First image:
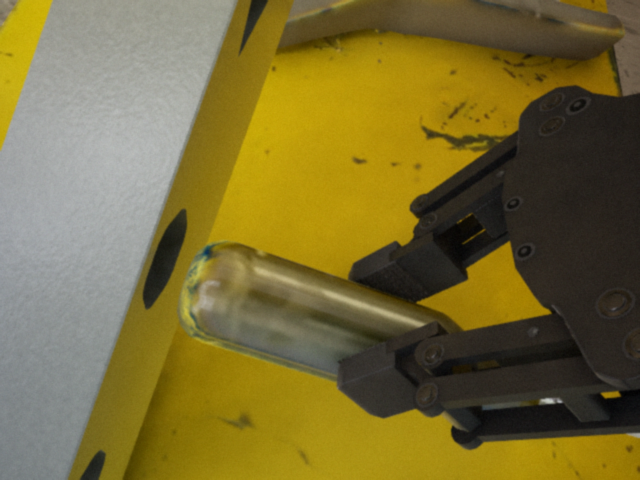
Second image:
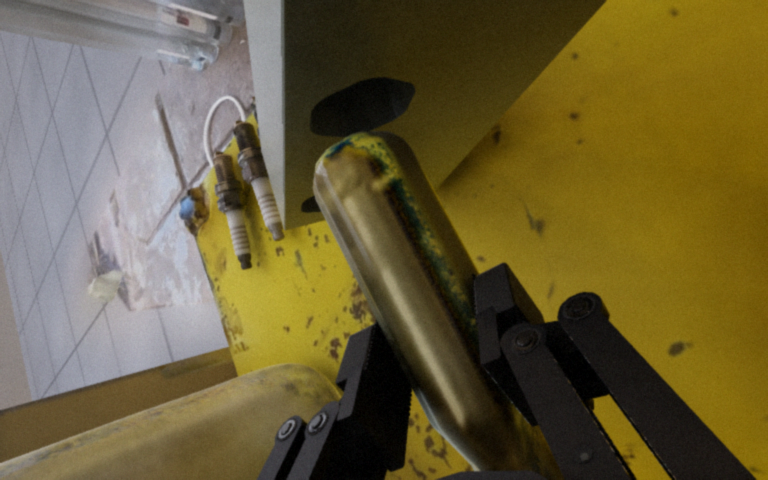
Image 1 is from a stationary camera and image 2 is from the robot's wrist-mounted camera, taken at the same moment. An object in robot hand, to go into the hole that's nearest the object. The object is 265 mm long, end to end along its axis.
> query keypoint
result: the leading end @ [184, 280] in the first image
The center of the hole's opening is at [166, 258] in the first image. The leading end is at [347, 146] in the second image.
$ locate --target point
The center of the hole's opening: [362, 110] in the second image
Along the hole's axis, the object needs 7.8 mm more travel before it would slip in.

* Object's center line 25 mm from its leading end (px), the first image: [274, 309]
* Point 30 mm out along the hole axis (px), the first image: [269, 296]
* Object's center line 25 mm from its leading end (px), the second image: [391, 230]
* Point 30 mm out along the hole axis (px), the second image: [397, 216]
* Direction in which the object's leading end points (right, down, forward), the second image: [-0.45, -0.88, 0.14]
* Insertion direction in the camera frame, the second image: [-0.31, -0.94, 0.17]
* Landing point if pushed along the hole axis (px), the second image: [339, 119]
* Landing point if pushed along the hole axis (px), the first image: [156, 270]

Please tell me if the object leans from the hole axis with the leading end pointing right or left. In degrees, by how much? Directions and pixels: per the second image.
9° left

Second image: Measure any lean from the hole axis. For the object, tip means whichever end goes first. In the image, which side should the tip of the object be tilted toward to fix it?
Right

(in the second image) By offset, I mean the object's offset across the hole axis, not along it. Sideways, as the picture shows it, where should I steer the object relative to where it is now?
Further right

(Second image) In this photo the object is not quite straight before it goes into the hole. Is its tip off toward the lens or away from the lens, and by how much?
Toward the lens, 2°

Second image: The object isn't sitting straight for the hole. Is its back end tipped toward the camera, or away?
Away

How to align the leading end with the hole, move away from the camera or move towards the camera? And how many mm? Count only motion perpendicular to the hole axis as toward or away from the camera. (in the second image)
0.9 mm towards

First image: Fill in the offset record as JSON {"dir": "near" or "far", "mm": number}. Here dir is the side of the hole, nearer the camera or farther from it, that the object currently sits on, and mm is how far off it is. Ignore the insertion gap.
{"dir": "near", "mm": 5.5}

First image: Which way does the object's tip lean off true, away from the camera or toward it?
Toward

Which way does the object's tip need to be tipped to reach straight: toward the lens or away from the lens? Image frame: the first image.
Away from the lens, by 9°.
